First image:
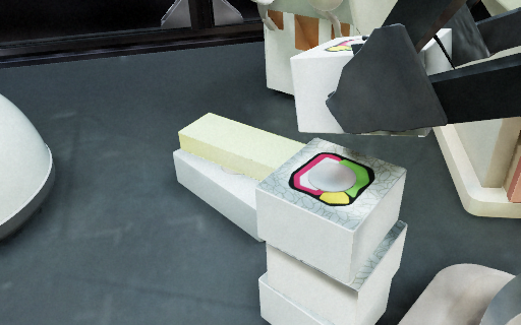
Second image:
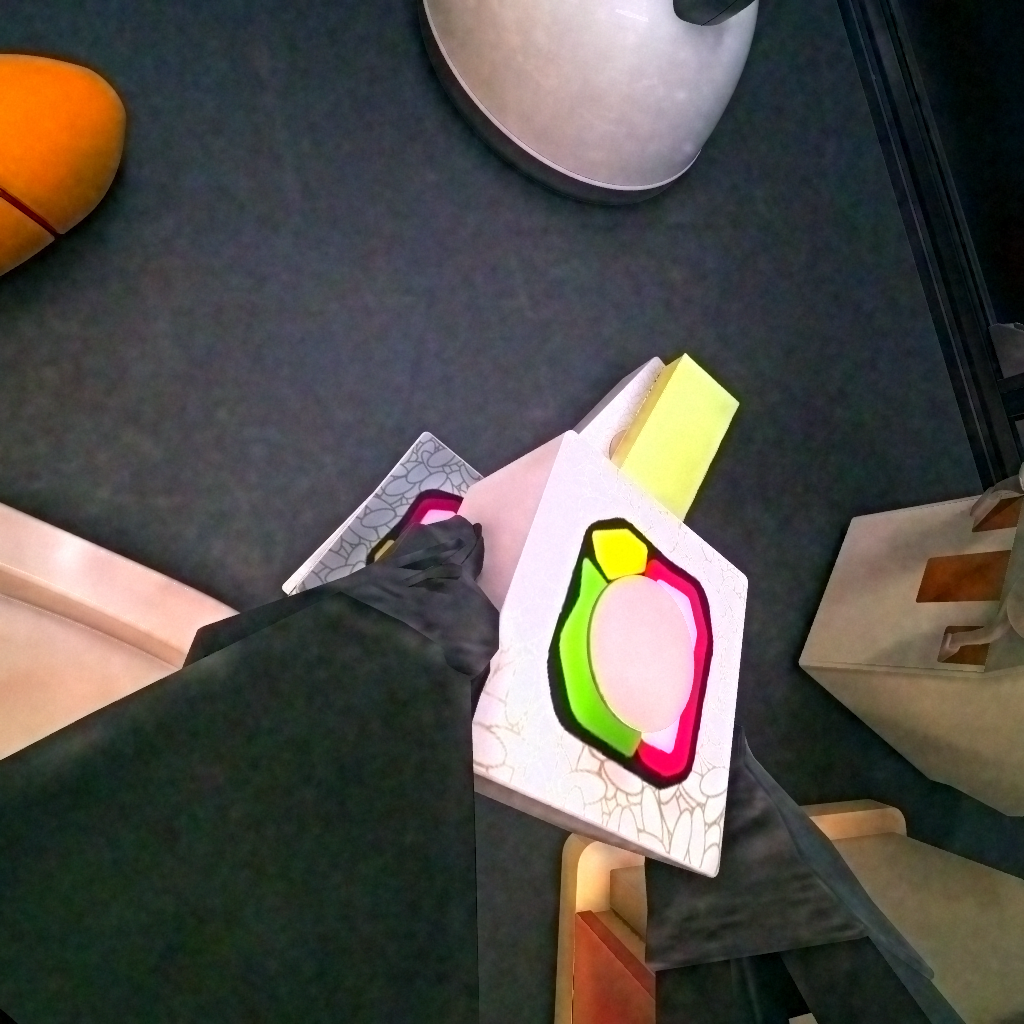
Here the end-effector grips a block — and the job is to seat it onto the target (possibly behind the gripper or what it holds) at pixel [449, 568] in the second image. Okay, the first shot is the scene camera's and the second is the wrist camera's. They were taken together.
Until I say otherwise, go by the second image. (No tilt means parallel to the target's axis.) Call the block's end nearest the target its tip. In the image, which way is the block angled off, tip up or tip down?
Tip down
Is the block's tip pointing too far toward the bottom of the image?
Yes
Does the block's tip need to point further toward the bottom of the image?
No
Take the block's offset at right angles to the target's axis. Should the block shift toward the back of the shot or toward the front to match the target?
Toward the front
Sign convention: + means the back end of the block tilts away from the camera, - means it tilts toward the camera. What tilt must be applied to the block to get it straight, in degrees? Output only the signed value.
-13.4
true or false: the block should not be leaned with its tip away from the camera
false
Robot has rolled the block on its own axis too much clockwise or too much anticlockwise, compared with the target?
anticlockwise
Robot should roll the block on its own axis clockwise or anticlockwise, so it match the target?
clockwise
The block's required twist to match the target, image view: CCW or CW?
CW
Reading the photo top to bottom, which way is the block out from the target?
Toward the bottom
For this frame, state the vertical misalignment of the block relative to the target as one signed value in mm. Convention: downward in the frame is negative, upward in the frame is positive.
-13.5 mm
